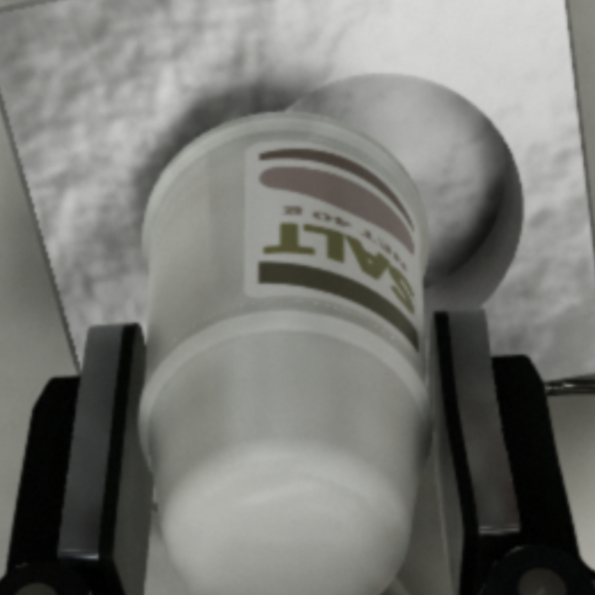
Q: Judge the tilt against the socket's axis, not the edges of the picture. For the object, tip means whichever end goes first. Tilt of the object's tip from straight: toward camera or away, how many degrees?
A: Toward, 13°

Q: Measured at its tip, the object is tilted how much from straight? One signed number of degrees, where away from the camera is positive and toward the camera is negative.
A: -13°

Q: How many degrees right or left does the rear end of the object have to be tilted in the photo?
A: 3° left.

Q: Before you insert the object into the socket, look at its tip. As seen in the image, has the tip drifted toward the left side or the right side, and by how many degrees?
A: The left side, 3 degrees

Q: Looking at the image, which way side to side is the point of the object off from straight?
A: Left

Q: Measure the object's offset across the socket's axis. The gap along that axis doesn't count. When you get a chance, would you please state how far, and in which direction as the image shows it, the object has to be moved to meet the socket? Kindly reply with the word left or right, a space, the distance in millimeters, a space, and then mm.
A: right 15.6 mm
